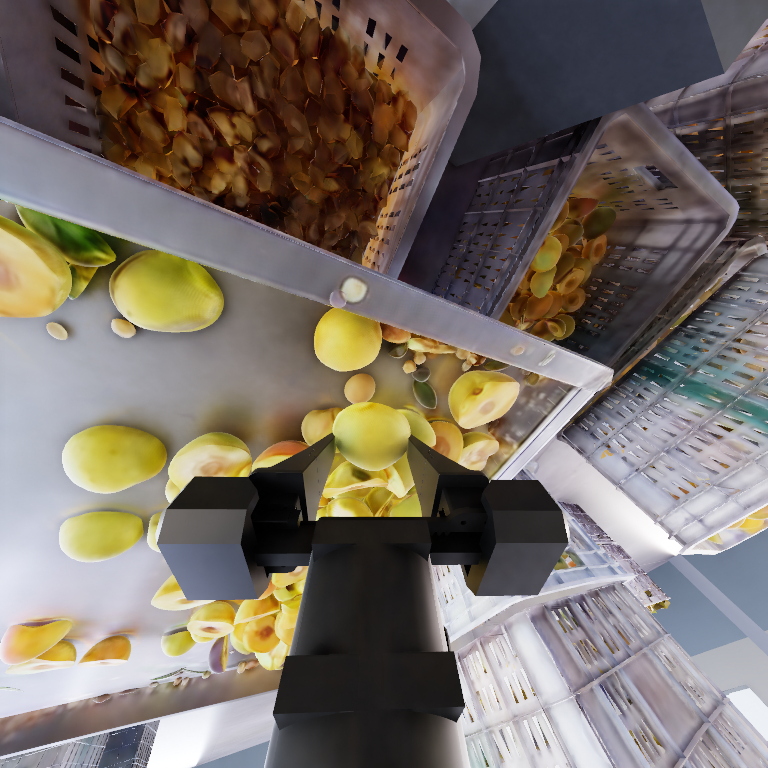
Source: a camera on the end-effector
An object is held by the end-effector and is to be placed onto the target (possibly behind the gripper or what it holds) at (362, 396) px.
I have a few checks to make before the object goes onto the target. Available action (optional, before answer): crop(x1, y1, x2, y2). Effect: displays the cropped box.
crop(310, 370, 430, 490)
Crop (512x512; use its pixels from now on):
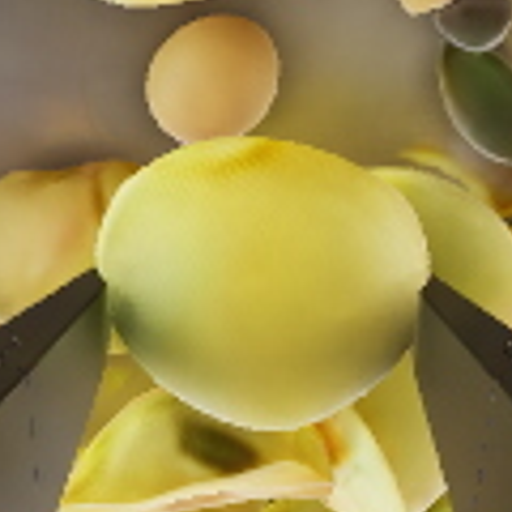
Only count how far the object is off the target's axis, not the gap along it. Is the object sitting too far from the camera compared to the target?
Yes
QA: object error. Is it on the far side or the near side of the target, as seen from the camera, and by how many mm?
Far side, 6.8 mm
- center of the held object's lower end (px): x=261, y=264
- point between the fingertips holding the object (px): x=265, y=283
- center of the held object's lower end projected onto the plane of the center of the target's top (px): x=225, y=135
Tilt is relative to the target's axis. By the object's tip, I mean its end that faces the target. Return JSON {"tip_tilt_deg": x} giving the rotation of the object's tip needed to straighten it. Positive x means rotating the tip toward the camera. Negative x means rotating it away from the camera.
{"tip_tilt_deg": 10}
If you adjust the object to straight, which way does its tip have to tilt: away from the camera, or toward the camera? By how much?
Toward the camera, 10 degrees
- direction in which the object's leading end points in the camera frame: [-0.04, -0.44, 0.90]
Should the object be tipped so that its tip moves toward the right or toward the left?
Its tip should move toward the left.
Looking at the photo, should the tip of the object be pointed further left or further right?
It should be pointed further left.
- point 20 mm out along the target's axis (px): x=238, y=168
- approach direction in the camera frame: [-0.24, -0.55, 0.80]
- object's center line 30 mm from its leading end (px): x=260, y=372
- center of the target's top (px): x=222, y=112
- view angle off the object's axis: 37 deg
